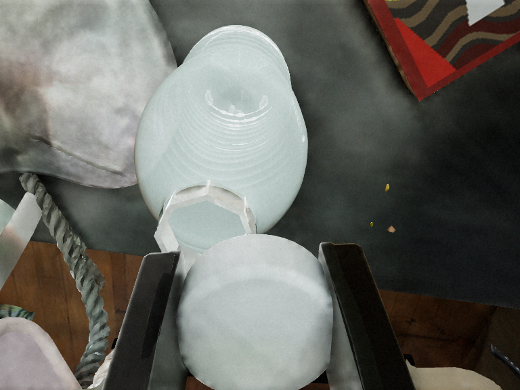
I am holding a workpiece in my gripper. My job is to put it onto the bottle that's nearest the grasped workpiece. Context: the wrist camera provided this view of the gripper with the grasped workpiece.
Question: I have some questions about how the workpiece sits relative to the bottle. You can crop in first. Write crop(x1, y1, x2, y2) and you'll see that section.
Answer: crop(90, 80, 400, 390)
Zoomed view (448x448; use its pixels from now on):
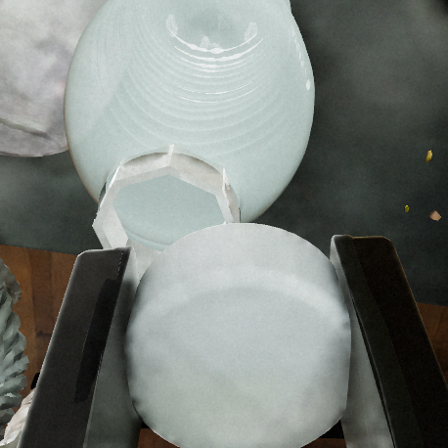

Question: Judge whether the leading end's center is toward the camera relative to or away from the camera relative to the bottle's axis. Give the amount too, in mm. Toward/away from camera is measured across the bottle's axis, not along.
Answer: toward, 1.5 mm

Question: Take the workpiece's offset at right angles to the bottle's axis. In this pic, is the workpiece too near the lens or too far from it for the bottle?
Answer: Too near
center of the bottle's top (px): (166, 231)
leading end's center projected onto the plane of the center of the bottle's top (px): (240, 229)
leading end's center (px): (241, 316)
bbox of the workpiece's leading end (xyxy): [133, 221, 348, 398]
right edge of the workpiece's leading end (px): (347, 323)

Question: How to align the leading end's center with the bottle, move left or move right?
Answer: left

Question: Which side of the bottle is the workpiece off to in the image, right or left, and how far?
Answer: Right, 12.3 mm

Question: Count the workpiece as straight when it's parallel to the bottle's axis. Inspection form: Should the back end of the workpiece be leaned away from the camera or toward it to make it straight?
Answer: The back end should be leaned 4° away from the camera.

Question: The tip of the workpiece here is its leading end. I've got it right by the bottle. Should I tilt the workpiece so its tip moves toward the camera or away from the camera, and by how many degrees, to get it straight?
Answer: Tip toward the camera, 4°
